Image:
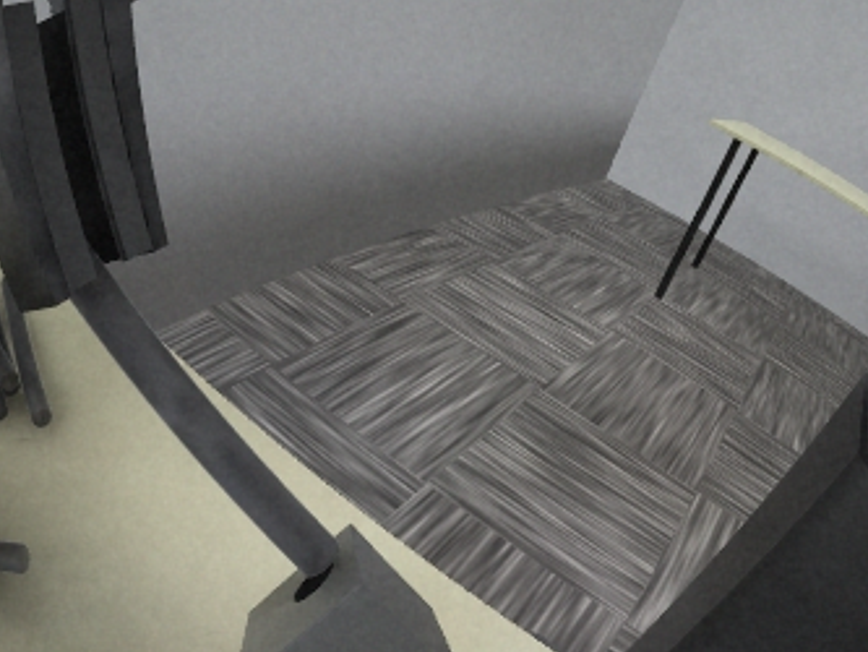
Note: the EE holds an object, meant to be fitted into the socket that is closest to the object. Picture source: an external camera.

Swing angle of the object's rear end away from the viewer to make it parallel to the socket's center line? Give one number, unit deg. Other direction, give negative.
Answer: -4
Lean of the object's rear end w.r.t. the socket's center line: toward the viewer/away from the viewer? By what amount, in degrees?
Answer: 4° away
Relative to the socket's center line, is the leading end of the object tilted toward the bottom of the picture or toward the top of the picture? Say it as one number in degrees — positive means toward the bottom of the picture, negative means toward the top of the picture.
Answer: -1
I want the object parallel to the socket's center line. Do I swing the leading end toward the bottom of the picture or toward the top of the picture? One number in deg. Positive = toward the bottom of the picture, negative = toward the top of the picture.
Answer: 1
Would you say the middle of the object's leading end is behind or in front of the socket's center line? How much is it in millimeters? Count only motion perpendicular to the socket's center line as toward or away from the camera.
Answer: 3 mm in front
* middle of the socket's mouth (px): (313, 581)
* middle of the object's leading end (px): (326, 563)
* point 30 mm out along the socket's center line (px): (225, 486)
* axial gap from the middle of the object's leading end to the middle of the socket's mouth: 2 mm
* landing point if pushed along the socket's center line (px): (331, 567)
